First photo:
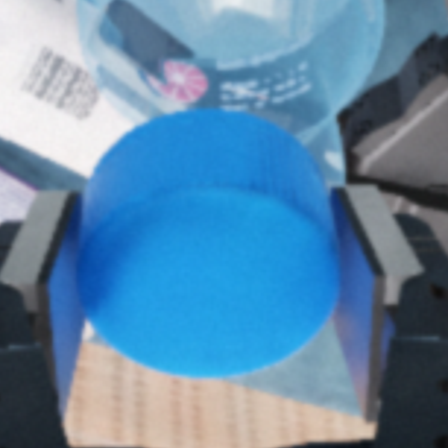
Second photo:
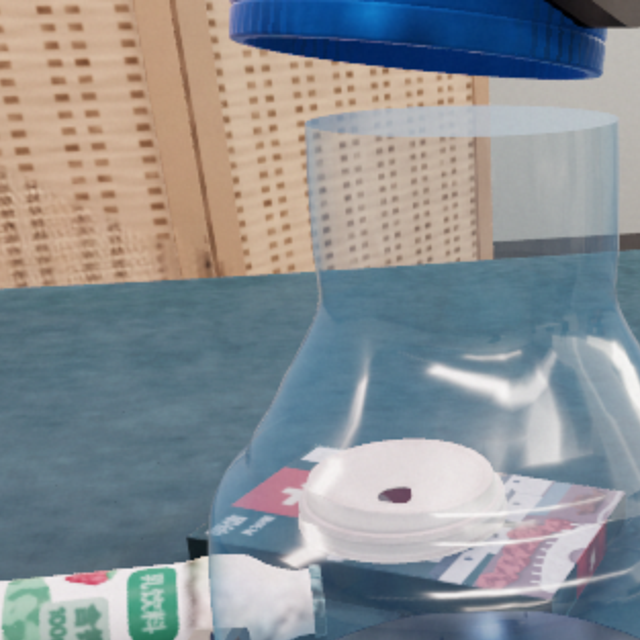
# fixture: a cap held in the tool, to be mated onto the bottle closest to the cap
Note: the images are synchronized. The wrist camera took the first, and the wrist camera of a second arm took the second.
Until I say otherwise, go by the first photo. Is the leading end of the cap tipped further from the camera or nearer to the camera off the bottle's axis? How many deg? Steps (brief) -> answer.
If it were straight, the cap would be seen about 47° from end-on
It's seen about 38° from end-on
Its rear end leans 47 - 38 = 9° nearer to the camera, so its leading end points further from the camera
So: Further, 9°

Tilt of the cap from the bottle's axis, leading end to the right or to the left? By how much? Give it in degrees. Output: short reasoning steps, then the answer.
Leading end at (206,211)
20 mm back along its center line: (209,292)
If it were straight, that would be at (212,307)
The difference has a component of 1.6 px to the left
At about 6.67 px/mm, that's 1.6 / 6.67 = 0.2 mm
Its rear end leans asin(0.2 / 20) = 1° that way, so its leading end points to the right
So: Right, 1°

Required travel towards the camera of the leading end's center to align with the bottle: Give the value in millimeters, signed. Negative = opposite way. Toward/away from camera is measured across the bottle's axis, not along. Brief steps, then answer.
The first photo: leading end at (206,211), bottle at (247,186)
The second photo: leading end at (419,60), bottle at (462,117)
Let g be the gap along the axis, d the offset away from the first photo's camera, and s the offset to the right in the first photo
s ≈ -7.2 mm
In the first photo it looks 3.5 mm out along the axis: 0.72 g + 0.7 d + 0.02 s = 3.5
In the second photo it looks 6.2 mm out along the axis: 0.99 g - 0.07 d - 0.07 s = 6.2
Solving: g = 5.7 mm, d = -0.7 mm
So: -0.7
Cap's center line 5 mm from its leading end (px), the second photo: (422,12)
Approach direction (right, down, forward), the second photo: [0.02, 0.92, 0.39]
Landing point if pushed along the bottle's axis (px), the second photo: (421,113)
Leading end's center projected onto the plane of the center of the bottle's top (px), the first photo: (205,187)
